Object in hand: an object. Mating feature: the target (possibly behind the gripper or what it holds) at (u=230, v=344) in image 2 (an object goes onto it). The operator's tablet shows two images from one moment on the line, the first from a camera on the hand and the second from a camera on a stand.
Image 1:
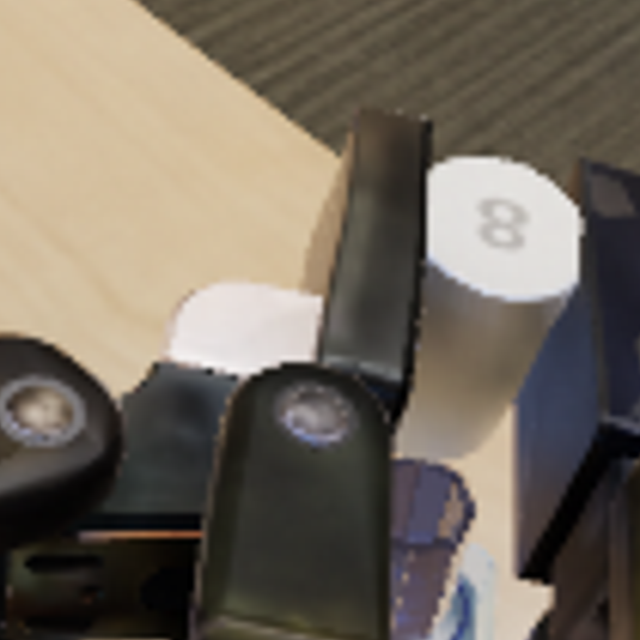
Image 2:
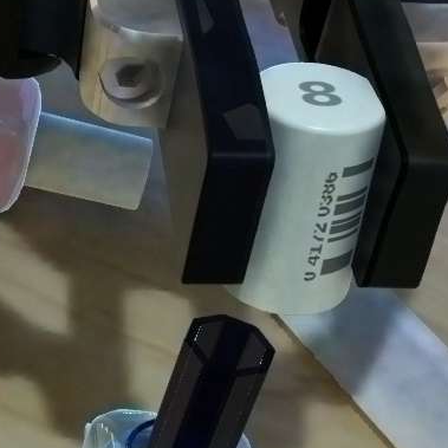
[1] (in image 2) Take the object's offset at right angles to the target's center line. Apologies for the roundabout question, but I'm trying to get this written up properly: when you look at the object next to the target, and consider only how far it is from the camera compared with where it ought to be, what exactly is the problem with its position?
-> It's too close to the camera

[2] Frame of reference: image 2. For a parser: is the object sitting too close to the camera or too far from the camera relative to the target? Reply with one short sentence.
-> It is too close to the camera.

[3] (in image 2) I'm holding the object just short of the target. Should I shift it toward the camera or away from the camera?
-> I should shift it away from the camera.

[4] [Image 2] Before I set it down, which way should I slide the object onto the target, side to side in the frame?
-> Left

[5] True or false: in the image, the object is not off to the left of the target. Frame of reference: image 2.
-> True

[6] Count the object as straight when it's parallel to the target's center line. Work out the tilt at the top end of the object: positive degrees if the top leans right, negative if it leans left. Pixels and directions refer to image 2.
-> -8.4°
